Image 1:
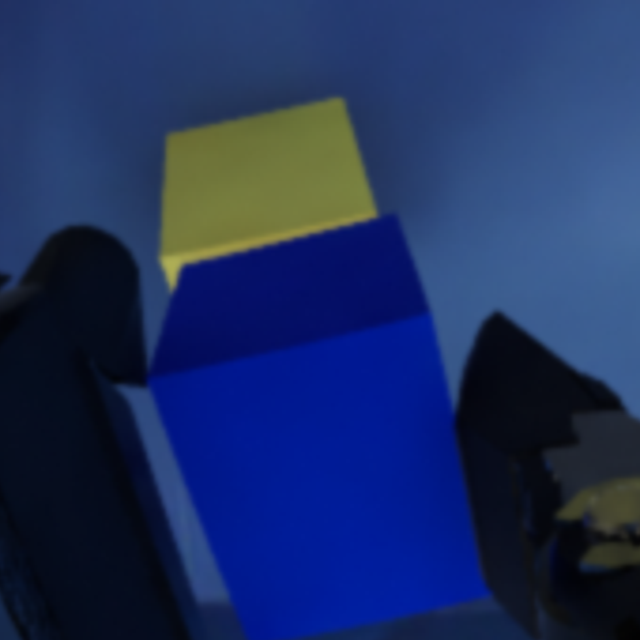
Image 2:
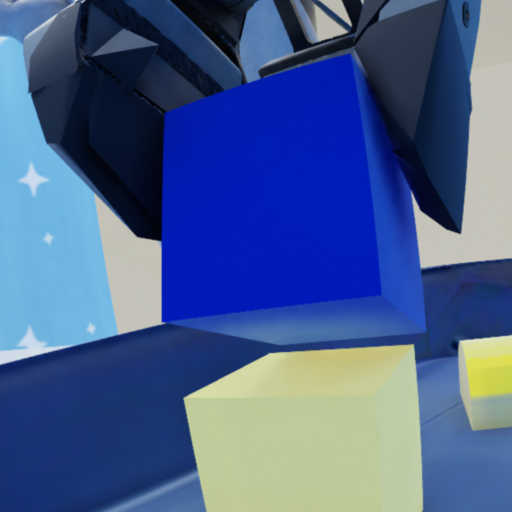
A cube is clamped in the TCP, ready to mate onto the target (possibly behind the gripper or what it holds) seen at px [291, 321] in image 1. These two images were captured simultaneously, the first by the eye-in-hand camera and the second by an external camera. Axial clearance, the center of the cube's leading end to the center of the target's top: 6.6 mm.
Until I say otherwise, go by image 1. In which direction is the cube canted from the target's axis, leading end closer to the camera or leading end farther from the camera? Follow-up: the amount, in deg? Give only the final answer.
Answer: farther, 16°

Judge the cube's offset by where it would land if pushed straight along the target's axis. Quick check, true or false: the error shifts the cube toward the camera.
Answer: False

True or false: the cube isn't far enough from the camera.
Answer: False

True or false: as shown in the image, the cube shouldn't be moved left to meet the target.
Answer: False

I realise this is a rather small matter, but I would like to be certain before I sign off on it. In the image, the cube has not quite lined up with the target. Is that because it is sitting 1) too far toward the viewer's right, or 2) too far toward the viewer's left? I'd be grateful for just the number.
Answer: 1

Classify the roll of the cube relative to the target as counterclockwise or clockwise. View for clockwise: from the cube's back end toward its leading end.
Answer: counterclockwise

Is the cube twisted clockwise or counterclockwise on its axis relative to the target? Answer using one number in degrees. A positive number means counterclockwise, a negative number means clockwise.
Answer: 2

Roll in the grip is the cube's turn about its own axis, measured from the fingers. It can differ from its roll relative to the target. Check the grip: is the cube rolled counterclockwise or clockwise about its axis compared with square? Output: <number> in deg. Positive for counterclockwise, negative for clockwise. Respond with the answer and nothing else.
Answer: 1

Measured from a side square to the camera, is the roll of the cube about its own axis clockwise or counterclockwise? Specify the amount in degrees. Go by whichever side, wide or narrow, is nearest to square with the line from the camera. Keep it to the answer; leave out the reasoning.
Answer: counterclockwise, 10°
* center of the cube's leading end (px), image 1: [323, 365]
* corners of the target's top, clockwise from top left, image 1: [158, 257], [378, 211], [408, 374], [216, 412]
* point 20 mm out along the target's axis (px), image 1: [304, 431]
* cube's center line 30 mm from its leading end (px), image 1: [332, 500]
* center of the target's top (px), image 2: [309, 368]
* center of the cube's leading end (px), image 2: [315, 327]
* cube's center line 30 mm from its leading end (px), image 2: [302, 139]
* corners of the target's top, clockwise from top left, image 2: [181, 398], [269, 353], [415, 343], [374, 394]
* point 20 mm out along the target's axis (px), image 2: [288, 237]
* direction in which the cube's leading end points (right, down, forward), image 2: [0.03, 0.99, -0.10]
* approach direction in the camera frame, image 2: [0.16, 0.97, 0.16]
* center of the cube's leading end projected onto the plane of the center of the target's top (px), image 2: [322, 372]
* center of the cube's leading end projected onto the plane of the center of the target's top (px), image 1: [318, 331]

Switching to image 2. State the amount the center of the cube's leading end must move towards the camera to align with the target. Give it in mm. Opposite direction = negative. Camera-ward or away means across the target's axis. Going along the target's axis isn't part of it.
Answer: -4
